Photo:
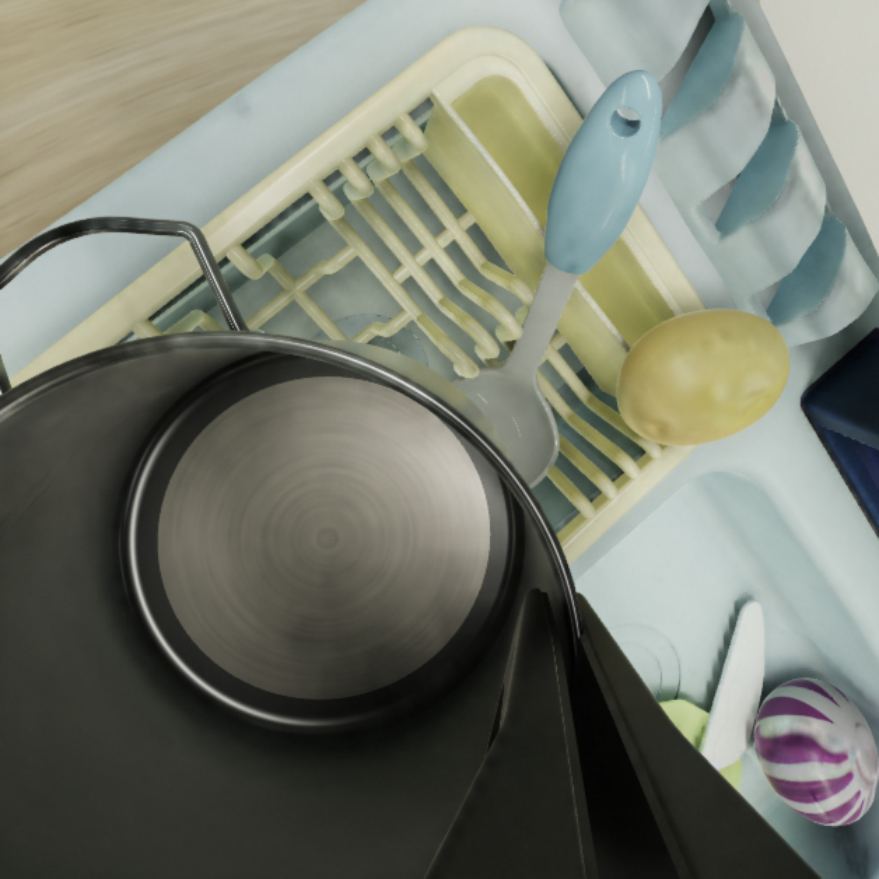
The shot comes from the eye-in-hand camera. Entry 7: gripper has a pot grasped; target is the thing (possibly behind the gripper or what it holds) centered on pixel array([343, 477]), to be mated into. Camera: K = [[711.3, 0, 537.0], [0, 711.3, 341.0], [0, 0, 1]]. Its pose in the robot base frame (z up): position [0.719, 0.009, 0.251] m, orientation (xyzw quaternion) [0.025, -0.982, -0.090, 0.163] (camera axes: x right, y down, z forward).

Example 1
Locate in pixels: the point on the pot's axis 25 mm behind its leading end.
(303, 574)
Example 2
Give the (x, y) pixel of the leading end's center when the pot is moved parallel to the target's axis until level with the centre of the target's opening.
(325, 510)
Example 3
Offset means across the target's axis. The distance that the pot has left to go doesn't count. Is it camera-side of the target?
No.
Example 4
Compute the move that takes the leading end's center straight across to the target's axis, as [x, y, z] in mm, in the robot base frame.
[-4.1, -8.7, 0.0]
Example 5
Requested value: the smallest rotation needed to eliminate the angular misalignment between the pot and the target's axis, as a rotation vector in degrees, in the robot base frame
[-9, -13, 0]
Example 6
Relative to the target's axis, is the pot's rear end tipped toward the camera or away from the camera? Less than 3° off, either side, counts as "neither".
Toward
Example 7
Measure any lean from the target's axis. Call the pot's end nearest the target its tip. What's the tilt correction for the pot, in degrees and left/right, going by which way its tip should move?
12° left
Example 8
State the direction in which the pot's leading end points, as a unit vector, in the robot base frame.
[-0.23, 0.16, -0.96]
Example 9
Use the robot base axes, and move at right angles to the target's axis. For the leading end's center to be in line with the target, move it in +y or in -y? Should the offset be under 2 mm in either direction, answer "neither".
-y
